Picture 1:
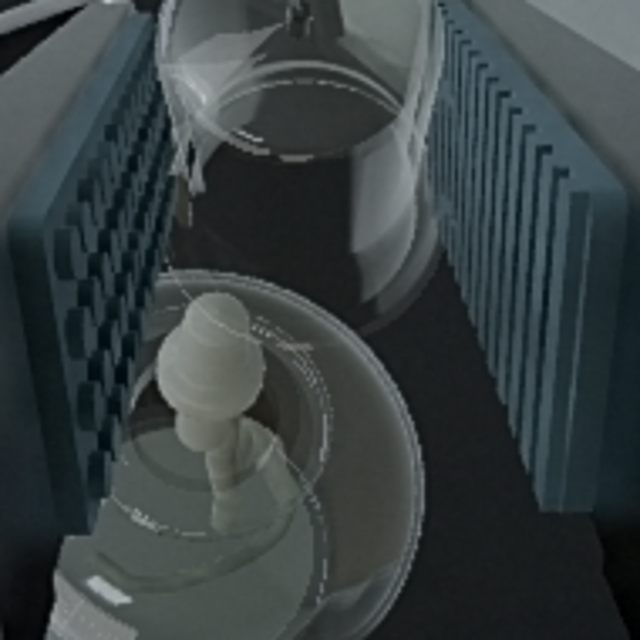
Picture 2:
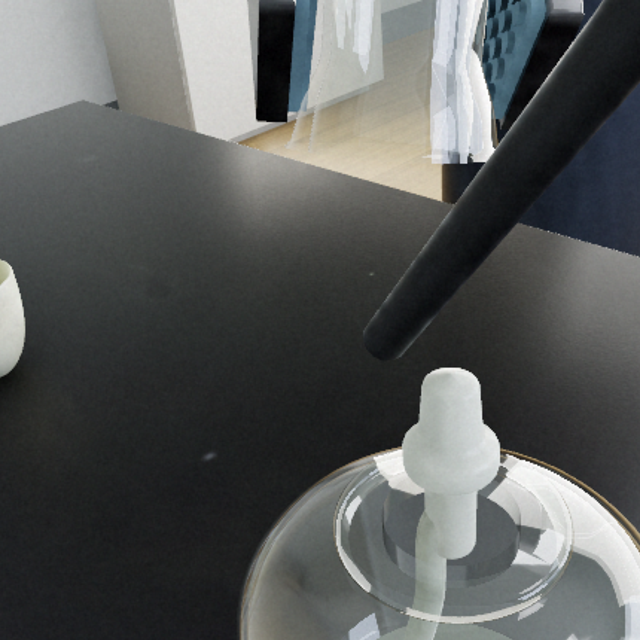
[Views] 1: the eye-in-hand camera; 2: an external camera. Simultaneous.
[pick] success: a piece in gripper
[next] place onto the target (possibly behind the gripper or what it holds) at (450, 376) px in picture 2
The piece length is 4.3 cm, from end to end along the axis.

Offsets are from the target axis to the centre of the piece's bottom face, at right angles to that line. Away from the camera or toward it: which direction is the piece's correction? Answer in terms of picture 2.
Toward the camera.

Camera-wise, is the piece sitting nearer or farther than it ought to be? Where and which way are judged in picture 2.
farther

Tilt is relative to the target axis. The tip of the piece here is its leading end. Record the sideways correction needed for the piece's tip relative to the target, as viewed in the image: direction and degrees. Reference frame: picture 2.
Right, 6°

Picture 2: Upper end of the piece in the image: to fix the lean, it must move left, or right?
left

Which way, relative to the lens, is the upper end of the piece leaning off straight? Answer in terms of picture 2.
Away from the lens

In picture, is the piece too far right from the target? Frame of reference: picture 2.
No

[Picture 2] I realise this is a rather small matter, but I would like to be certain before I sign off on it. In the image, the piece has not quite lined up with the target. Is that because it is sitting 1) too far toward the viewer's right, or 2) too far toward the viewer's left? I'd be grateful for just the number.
2

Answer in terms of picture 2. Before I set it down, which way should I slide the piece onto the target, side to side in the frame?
Right
